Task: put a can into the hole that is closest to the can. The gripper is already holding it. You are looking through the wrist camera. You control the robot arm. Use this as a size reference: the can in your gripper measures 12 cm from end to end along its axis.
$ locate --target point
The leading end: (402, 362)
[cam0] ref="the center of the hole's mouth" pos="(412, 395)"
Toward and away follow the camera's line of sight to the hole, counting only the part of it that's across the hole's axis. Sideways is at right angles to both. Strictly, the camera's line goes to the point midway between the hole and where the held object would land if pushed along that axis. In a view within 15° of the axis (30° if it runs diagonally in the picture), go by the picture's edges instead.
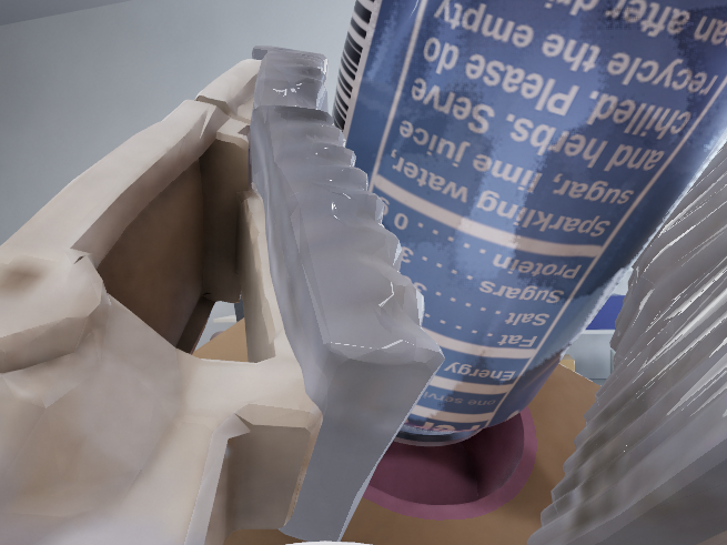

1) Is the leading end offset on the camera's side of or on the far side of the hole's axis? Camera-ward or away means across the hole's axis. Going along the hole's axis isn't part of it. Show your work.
Leading end at (402, 362), hole at (412, 395)
Gap along the axis ≈ 13.5 mm
Pushed straight in, it lands at (389, 393)
Its miss has a component of 7.8 px towards the camera
Scale that way ≈ 2.46 px/mm
Offset = 7.8 / 2.46 = 3.2 mm
Final answer: Camera's side
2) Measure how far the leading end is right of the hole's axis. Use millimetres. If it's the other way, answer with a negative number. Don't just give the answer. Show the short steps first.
Leading end at (402, 362), hole at (412, 395)
Gap along the axis ≈ 13.5 mm
Pushed straight in, it lands at (389, 393)
Its miss has a component of 21.6 px left
Scale that way ≈ 3.44 px/mm
Offset = 21.6 / 3.44 = 6.3 mm
Final answer: -6.3
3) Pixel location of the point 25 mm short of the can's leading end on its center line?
(432, 292)
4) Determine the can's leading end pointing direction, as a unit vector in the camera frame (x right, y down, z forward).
[-0.23, 0.75, 0.62]
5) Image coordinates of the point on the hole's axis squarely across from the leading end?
(426, 364)
